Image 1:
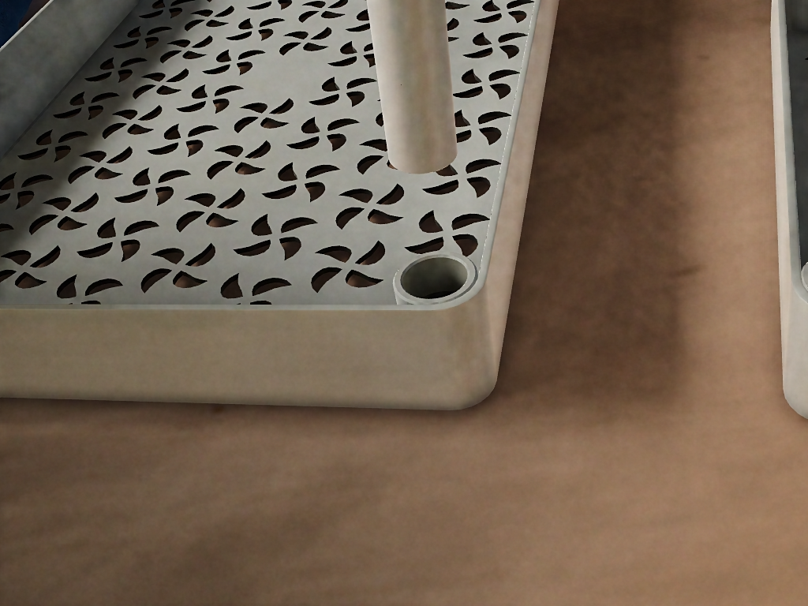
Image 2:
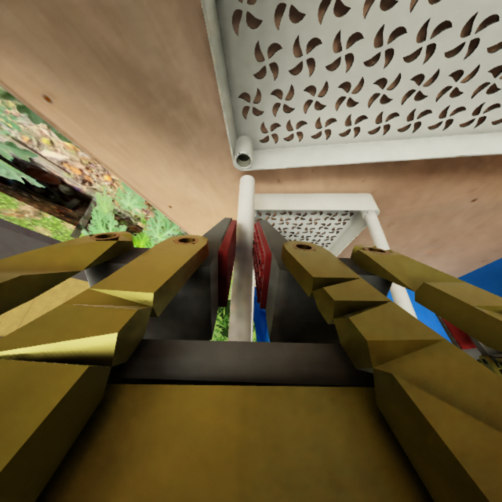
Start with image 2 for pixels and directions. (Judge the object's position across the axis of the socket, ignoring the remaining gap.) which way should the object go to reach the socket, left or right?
left
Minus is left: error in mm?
4.2 mm
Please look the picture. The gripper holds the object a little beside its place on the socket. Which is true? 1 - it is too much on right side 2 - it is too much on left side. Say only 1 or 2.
1
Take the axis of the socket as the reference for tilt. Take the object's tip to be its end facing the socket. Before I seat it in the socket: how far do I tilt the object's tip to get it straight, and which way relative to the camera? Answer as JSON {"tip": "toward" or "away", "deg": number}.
{"tip": "away", "deg": 3.4}
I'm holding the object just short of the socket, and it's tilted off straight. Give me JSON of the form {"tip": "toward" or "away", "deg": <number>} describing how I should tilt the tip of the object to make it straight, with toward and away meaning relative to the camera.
{"tip": "away", "deg": 3.4}
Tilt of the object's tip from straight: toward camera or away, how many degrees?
Toward, 3.4°
